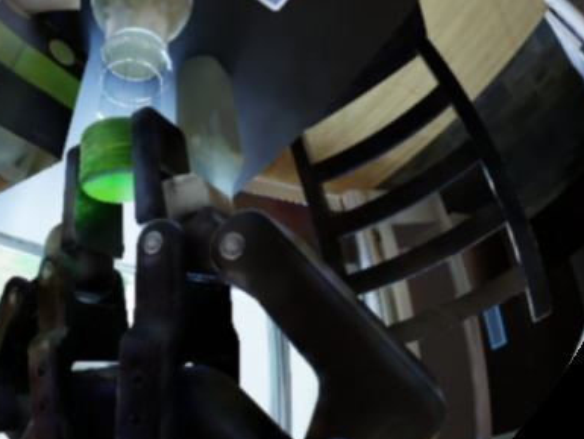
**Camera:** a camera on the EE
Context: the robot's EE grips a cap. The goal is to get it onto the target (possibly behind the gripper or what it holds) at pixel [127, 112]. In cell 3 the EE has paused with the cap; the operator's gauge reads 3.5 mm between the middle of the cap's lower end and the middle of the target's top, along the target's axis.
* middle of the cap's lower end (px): [119, 139]
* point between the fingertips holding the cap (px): [124, 139]
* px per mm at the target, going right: 3.1
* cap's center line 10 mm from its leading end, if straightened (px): [116, 164]
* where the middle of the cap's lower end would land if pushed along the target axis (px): [120, 131]
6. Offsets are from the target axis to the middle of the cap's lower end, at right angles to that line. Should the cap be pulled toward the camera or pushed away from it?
pulled
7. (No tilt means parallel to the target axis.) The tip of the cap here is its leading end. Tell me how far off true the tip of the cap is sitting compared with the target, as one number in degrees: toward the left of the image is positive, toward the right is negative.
8°
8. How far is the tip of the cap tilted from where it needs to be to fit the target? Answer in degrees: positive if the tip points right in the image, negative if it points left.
-8°
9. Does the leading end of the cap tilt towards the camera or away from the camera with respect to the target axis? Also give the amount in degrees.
3° towards
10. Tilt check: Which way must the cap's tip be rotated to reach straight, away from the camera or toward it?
The tip must be rotated 3° away from the camera.
